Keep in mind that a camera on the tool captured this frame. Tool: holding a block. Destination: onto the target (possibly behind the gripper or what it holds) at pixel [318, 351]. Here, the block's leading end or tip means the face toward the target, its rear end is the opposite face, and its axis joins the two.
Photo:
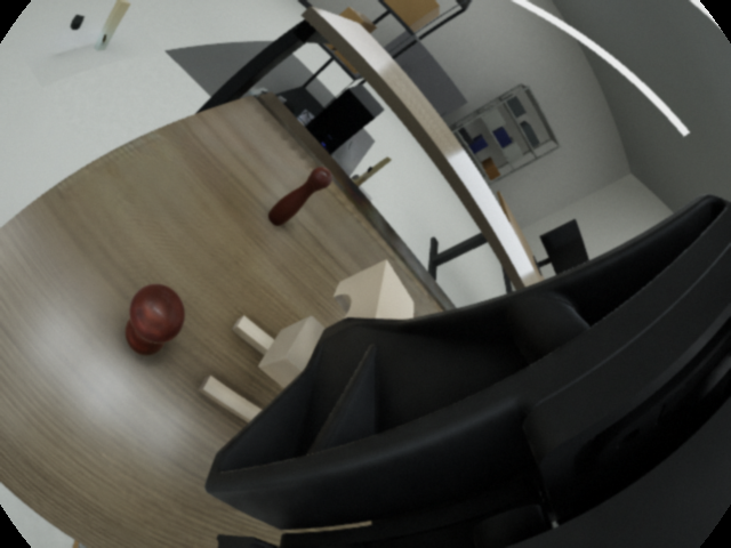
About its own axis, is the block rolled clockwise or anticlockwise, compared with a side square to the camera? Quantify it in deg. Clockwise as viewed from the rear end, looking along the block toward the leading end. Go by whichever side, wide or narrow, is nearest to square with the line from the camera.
Anticlockwise, 34°
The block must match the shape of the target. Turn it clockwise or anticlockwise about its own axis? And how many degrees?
Anticlockwise, 1°
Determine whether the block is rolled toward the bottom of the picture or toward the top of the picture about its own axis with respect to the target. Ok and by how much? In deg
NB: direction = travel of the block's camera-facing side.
Up, 1°
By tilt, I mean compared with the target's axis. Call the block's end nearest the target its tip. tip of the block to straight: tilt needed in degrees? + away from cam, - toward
+12°
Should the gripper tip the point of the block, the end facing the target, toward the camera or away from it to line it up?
Away from it
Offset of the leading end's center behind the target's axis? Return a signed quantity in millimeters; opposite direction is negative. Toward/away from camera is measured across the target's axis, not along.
-2
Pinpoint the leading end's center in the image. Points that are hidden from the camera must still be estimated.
[342, 340]
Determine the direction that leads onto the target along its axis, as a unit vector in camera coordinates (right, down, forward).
[-0.73, 0.39, 0.56]
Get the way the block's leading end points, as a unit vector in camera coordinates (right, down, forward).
[-0.84, 0.40, 0.37]
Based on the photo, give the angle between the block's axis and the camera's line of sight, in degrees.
59°
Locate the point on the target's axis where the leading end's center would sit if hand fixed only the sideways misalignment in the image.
[346, 342]
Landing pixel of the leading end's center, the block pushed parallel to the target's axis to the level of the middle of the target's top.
[314, 350]
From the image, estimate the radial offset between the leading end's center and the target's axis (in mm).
3 mm
